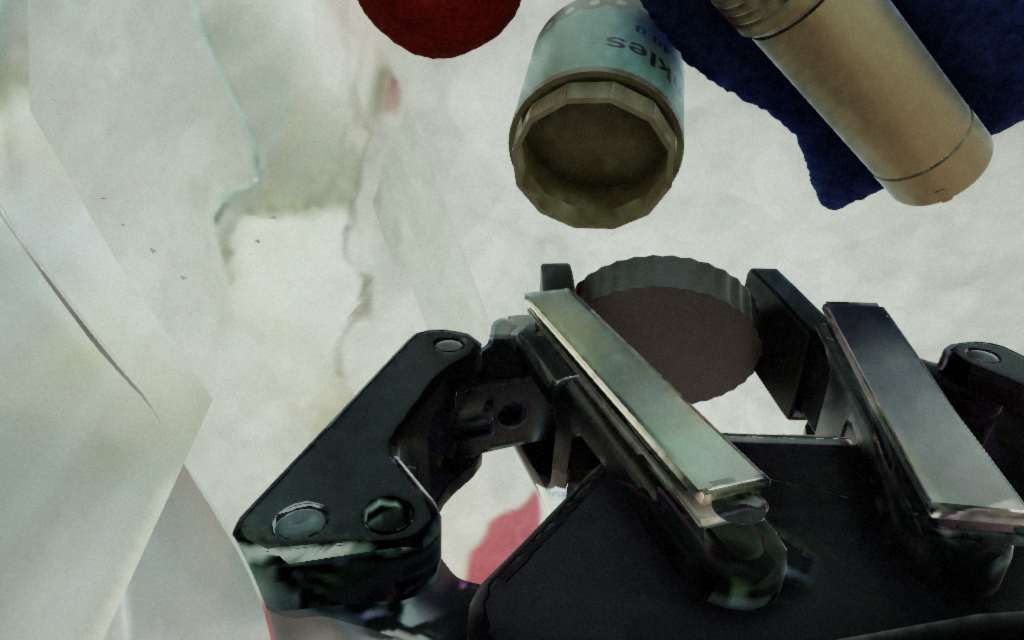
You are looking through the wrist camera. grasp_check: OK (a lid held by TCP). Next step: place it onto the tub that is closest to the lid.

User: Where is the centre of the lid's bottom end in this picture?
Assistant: [658, 322]
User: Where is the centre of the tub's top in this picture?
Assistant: [591, 170]
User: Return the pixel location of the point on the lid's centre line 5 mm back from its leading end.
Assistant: [657, 337]
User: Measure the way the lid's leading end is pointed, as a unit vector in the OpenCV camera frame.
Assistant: [0.16, -0.77, 0.62]
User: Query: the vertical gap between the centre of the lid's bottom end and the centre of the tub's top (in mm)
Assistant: 29.8
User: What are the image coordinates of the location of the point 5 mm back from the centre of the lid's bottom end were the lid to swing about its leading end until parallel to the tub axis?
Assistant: [657, 337]
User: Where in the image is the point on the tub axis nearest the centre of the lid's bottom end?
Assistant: [579, 250]
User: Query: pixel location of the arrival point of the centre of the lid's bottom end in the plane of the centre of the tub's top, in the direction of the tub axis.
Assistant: [661, 241]
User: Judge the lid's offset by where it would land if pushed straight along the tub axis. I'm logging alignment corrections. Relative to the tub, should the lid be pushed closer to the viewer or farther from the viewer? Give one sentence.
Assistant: It should be pushed closer to the viewer.
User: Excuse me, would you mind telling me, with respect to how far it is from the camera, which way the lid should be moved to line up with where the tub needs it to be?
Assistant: Nearer the camera
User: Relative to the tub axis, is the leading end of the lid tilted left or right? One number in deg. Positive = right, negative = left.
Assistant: -0.5
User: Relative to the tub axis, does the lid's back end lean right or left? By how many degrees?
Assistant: 0.5° right
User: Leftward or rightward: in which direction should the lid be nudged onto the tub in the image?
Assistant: Leftward
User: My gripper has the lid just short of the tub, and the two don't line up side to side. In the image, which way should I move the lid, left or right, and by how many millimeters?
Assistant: Left, 20.4 mm
